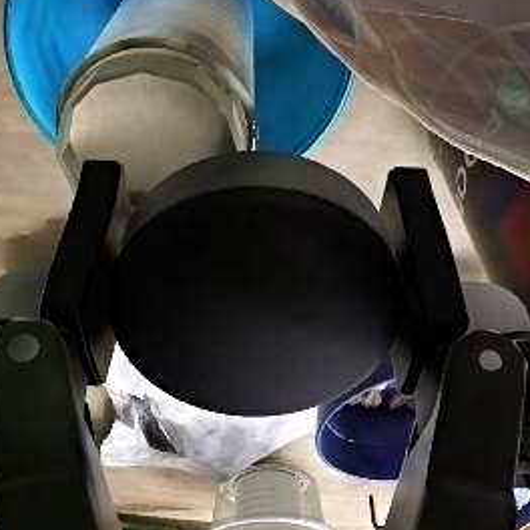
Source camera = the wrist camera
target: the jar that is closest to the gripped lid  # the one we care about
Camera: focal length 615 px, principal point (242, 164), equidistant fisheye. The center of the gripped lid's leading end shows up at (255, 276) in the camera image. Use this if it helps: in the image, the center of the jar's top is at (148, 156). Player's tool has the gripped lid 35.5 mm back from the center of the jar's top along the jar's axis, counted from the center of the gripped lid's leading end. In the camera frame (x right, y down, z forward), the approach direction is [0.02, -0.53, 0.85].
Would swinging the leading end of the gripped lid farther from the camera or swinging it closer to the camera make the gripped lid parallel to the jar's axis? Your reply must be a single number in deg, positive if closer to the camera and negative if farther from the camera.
6.7
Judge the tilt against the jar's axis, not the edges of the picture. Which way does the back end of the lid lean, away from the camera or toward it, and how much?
Toward the camera, 6.7 degrees.
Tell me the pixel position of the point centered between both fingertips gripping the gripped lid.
(255, 187)
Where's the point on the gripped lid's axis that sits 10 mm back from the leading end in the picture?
(256, 310)
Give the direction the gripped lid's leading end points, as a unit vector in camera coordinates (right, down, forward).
[0.01, -0.43, 0.91]
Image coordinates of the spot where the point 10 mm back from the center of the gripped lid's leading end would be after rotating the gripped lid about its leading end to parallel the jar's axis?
(255, 316)
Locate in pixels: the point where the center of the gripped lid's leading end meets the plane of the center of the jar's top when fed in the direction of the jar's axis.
(255, 170)
